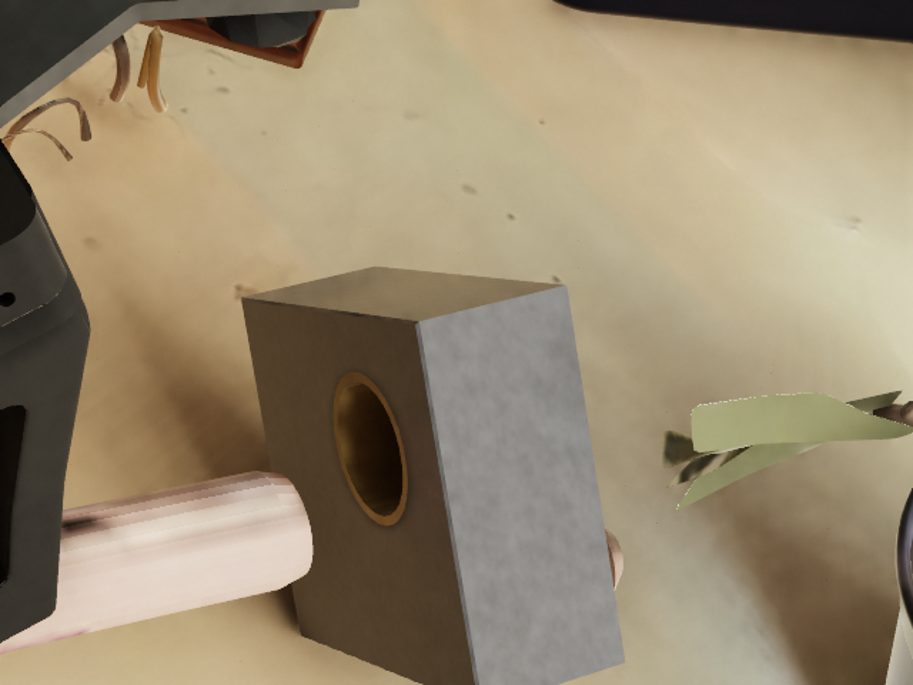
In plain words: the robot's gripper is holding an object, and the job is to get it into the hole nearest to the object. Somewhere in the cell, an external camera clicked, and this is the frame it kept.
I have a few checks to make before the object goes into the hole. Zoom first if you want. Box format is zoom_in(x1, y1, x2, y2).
zoom_in(0, 155, 530, 685)
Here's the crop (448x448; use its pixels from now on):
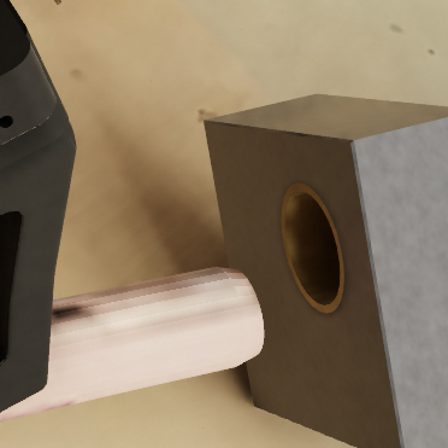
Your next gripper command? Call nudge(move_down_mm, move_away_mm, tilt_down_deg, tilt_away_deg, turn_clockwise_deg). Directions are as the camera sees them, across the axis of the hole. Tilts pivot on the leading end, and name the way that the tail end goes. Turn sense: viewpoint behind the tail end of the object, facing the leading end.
nudge(-10.0, -8.7, 1, 0, 0)
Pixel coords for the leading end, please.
[243, 312]
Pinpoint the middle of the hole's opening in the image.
[311, 248]
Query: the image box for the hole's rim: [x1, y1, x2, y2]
[284, 191, 340, 305]
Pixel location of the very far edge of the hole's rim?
[289, 255]
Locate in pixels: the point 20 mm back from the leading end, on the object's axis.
[164, 333]
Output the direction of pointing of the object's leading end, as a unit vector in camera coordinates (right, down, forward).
[0.86, -0.21, 0.46]
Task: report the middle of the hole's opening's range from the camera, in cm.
49.9 cm
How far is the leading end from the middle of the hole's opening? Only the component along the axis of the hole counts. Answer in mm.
17 mm
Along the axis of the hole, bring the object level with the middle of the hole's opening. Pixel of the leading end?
[308, 293]
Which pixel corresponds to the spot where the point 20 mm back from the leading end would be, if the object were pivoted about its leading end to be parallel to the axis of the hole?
[164, 334]
